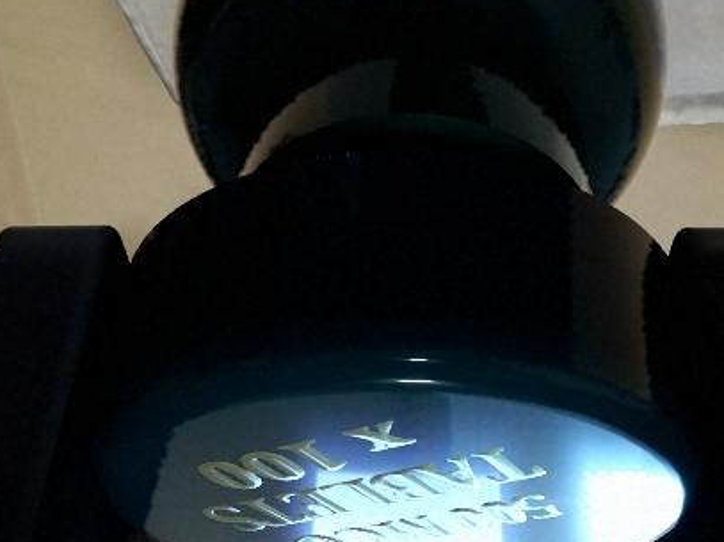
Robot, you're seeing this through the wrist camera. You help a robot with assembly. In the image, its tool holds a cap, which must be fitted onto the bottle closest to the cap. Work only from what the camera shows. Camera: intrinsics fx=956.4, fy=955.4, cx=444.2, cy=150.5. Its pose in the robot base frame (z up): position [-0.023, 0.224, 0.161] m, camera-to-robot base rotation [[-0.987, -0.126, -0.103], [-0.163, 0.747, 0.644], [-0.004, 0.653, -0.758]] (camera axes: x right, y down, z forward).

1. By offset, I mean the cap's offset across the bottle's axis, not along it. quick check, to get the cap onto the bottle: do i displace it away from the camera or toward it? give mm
away from the camera, 2.3 mm
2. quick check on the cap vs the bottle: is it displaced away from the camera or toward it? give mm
toward the camera, 2.3 mm
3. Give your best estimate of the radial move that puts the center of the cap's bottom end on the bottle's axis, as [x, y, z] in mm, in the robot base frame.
[-0.7, 2.2, 0.0]
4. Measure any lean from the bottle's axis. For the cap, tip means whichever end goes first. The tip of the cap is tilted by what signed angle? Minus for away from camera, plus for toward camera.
+10°
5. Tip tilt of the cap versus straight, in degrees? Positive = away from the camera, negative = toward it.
-10°
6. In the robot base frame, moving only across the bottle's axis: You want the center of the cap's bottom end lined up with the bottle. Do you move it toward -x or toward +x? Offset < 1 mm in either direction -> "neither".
neither
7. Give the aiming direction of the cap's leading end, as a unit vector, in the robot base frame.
[0.03, -0.17, -0.99]
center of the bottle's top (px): (413,258)
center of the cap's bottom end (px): (405,317)
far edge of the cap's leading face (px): (401,427)
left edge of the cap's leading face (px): (133,309)
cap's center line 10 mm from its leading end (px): (400,448)
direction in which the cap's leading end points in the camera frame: [0.01, -0.77, 0.64]
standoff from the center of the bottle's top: 0.80 cm
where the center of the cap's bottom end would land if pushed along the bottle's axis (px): (409,239)
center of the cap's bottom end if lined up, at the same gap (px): (410,337)
